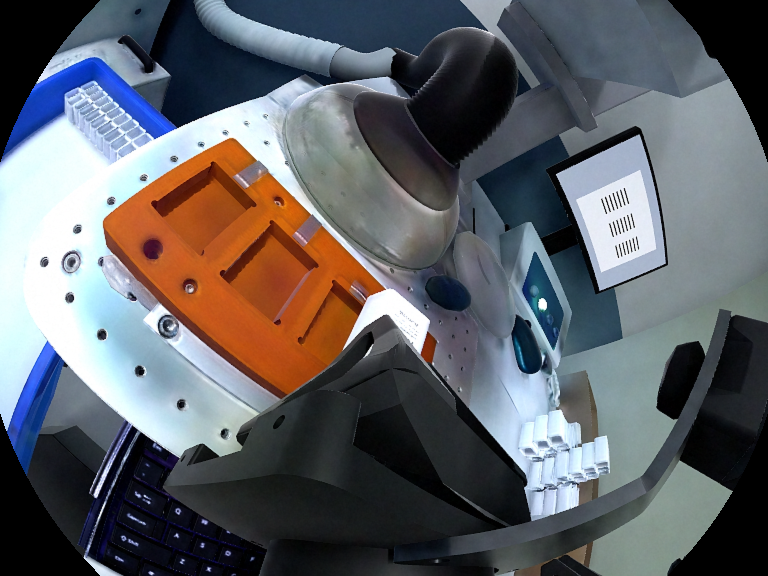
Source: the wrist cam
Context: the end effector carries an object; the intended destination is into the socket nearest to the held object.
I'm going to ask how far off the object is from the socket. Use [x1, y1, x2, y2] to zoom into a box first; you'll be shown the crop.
[210, 230, 480, 500]
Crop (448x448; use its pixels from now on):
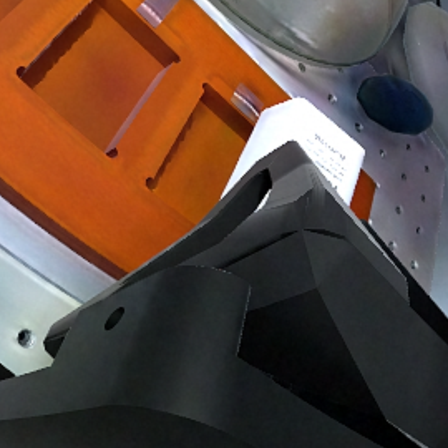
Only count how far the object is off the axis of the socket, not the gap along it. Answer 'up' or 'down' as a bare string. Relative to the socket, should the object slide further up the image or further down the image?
up
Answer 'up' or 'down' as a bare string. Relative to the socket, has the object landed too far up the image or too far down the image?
down
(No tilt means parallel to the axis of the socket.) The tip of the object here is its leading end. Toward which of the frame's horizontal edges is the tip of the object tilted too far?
Toward the top edge
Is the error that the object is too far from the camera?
Yes
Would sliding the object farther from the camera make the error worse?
Yes
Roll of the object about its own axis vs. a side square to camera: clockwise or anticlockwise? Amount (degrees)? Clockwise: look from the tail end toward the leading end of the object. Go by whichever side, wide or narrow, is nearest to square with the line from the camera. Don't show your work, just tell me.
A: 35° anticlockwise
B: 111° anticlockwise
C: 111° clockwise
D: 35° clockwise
D
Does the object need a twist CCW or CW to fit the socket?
It needs a 4° twist CW.
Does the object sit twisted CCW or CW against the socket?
It sits twisted 4° CCW.
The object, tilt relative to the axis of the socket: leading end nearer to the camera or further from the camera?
further
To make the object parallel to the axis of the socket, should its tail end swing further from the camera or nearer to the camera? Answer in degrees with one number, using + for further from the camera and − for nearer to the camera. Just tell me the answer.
9
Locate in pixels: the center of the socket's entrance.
(217, 163)
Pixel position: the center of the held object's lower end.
(270, 192)
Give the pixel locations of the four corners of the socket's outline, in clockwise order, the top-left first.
(205, 80), (276, 146), (233, 252), (143, 185)
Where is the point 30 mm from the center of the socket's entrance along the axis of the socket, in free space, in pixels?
(278, 140)
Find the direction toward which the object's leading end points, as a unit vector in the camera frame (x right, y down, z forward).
[-0.62, 0.23, 0.75]
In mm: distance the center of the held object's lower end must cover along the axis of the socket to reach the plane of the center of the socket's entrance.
11.3 mm
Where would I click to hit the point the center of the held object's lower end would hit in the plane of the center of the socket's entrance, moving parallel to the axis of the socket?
(248, 198)
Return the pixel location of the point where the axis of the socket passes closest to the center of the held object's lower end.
(238, 155)
